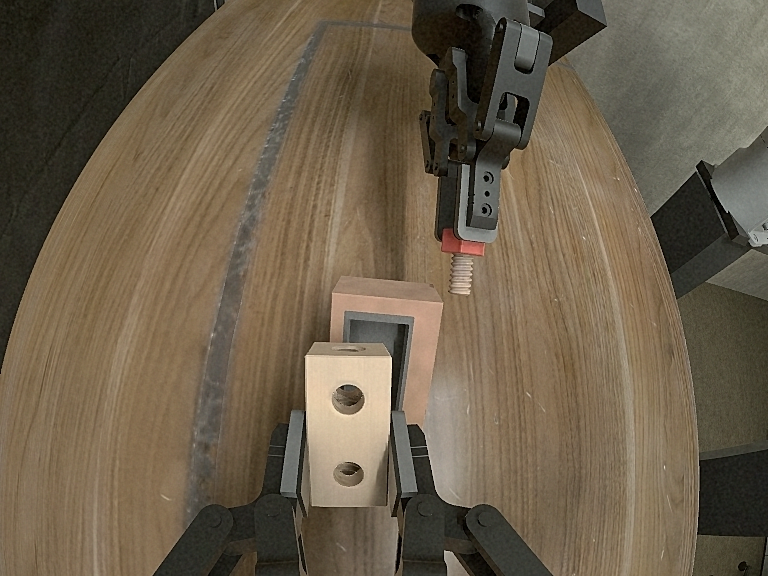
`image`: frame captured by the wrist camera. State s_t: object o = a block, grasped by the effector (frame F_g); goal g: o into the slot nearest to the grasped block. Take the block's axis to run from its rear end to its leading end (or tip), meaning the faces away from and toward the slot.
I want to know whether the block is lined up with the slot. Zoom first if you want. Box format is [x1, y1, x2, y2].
[230, 270, 460, 500]
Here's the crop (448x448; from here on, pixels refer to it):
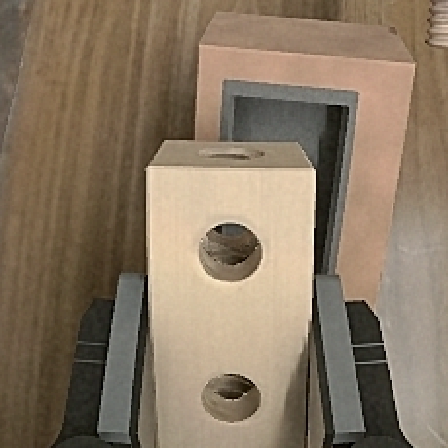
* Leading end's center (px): (230, 275)
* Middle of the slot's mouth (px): (279, 208)
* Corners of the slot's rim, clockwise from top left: (230, 95), (349, 106), (323, 304), (218, 295)
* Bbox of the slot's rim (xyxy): [218, 95, 349, 304]
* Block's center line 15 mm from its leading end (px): (230, 300)
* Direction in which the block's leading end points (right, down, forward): [-0.10, 0.00, 1.00]
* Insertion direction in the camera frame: [0.00, -0.24, 0.97]
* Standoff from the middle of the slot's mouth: 36.5 mm
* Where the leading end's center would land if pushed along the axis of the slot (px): (242, 201)
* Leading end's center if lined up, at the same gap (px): (275, 283)

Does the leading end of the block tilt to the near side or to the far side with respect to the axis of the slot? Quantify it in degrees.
14° to the far side

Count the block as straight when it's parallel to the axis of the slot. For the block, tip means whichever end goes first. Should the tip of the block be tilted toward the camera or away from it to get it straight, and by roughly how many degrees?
Toward the camera, 14°

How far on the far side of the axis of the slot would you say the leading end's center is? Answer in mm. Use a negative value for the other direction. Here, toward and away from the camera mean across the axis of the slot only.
-0.8

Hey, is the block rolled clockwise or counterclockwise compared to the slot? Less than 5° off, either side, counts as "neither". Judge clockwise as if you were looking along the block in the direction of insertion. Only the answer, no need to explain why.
neither

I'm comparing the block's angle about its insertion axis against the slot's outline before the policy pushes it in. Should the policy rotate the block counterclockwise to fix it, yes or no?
No.
